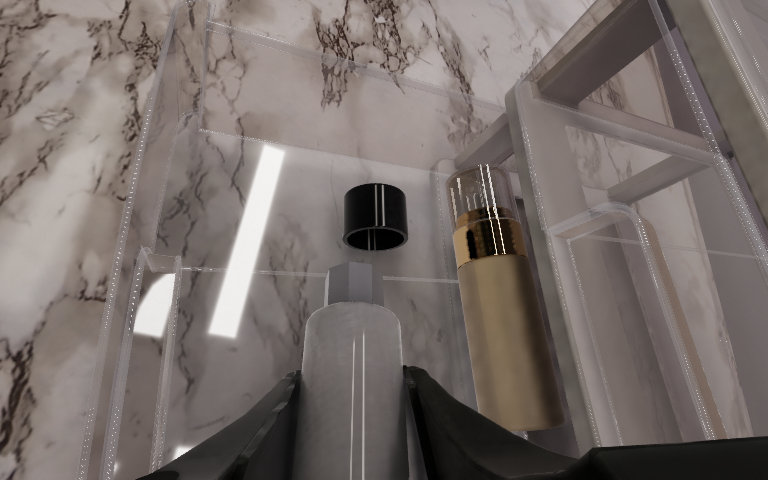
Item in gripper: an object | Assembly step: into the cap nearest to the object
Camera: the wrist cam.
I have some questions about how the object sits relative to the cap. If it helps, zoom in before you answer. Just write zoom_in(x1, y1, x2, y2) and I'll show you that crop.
zoom_in(190, 120, 550, 480)
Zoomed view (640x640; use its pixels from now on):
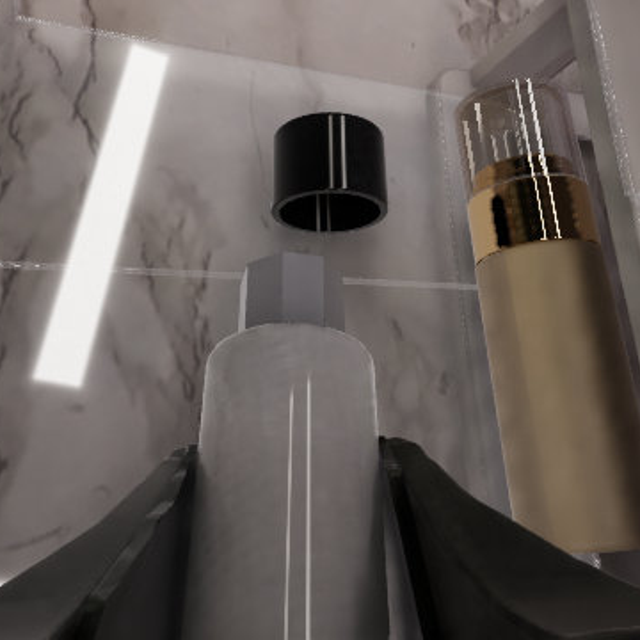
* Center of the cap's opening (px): (330, 213)
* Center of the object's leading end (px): (291, 279)
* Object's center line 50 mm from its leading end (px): (288, 515)
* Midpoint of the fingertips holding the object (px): (286, 439)
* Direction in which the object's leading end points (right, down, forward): [-0.03, -0.80, 0.60]
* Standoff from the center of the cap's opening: 17.5 mm
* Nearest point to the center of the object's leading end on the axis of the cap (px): (331, 284)
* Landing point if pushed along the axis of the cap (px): (291, 206)
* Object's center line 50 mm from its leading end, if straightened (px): (292, 523)
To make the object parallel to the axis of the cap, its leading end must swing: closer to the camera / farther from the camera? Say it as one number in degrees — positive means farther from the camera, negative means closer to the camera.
-15
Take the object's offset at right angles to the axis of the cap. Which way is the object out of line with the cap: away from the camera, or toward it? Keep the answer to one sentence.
It is out of line toward the camera.
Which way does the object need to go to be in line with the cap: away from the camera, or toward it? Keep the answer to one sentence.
It needs to go away from the camera.
